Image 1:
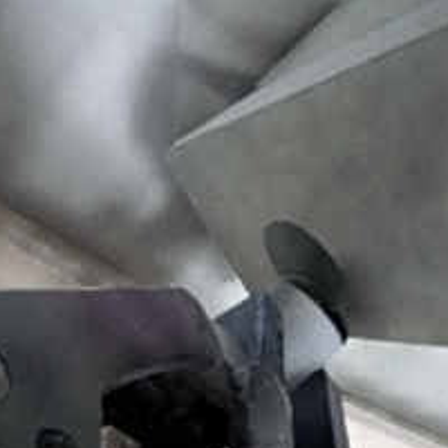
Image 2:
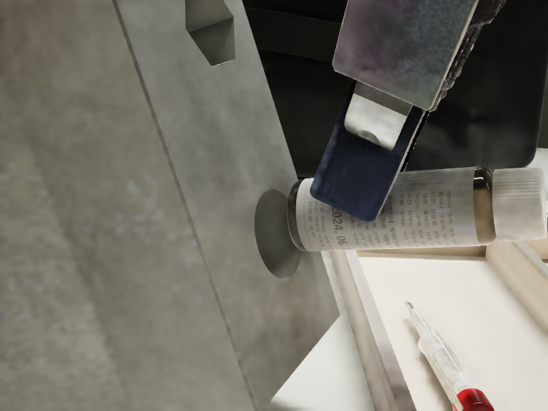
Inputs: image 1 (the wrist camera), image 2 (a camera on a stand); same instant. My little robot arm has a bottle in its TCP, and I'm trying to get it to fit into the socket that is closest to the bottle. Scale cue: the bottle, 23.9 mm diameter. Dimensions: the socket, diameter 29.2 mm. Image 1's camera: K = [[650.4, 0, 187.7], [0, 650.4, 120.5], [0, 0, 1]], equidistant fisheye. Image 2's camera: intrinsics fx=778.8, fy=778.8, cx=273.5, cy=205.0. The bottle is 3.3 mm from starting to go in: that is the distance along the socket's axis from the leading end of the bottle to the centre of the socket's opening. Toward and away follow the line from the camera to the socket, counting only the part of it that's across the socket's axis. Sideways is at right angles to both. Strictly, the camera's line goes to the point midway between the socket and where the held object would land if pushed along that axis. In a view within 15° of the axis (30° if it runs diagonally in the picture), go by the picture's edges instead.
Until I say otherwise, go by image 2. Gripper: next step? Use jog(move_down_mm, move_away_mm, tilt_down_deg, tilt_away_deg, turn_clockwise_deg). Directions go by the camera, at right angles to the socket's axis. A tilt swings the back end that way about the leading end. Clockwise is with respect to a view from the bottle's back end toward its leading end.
jog(4.8, -8.9, -7, -7, 0)
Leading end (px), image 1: (318, 306)
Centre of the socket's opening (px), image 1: (304, 267)
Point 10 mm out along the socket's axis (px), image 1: (277, 290)
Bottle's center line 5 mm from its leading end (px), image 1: (305, 319)
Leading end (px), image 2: (298, 215)
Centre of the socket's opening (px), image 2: (279, 233)
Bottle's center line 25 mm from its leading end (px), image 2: (371, 211)
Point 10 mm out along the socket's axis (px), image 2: (306, 229)
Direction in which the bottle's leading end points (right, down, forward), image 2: [-0.92, 0.05, 0.39]
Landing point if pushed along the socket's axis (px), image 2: (289, 217)
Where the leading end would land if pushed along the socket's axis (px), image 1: (327, 298)
